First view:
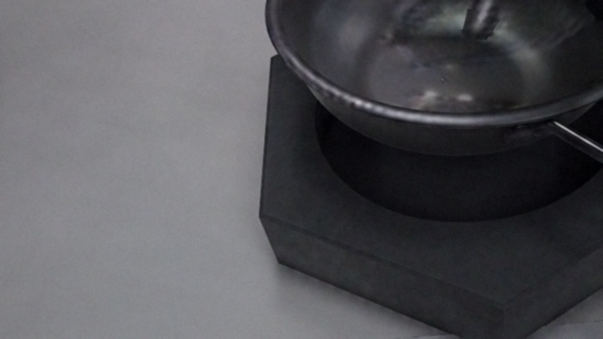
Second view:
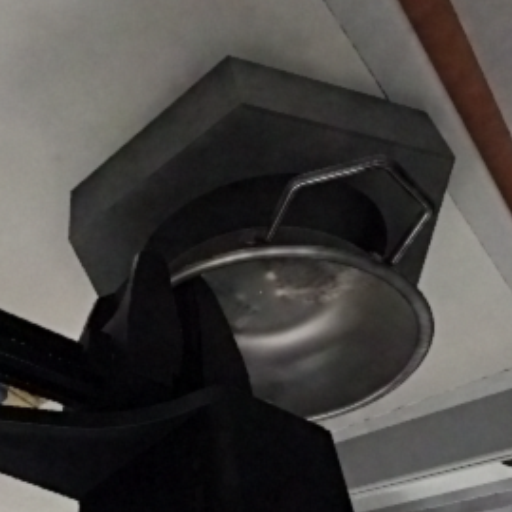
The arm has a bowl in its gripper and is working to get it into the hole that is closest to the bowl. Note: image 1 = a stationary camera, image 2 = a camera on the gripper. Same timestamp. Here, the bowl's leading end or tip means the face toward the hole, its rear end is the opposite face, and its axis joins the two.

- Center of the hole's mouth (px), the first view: (460, 100)
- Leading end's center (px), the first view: (445, 82)
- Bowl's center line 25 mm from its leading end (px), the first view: (451, 8)
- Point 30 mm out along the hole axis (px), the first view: (457, 16)
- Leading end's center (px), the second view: (258, 291)
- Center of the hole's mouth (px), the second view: (258, 271)
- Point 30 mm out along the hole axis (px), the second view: (276, 342)
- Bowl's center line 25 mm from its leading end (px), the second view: (265, 348)
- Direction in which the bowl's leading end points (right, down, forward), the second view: [0.04, -0.77, 0.64]
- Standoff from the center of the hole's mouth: 4.7 mm
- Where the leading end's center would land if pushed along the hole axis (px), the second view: (256, 280)
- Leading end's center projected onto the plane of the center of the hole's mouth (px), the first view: (445, 93)

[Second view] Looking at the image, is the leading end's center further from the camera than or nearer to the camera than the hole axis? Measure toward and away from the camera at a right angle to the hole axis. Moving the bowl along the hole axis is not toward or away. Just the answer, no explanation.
Further

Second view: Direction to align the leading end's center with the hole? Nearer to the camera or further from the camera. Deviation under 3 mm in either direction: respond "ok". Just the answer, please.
Nearer

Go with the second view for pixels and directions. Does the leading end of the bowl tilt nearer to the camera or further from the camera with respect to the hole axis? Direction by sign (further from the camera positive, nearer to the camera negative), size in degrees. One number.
5

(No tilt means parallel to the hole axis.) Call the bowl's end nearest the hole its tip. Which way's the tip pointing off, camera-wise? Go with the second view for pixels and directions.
Away from the camera.

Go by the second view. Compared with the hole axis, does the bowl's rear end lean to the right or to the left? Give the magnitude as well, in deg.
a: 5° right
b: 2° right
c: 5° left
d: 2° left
c

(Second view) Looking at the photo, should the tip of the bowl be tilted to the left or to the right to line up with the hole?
To the left.
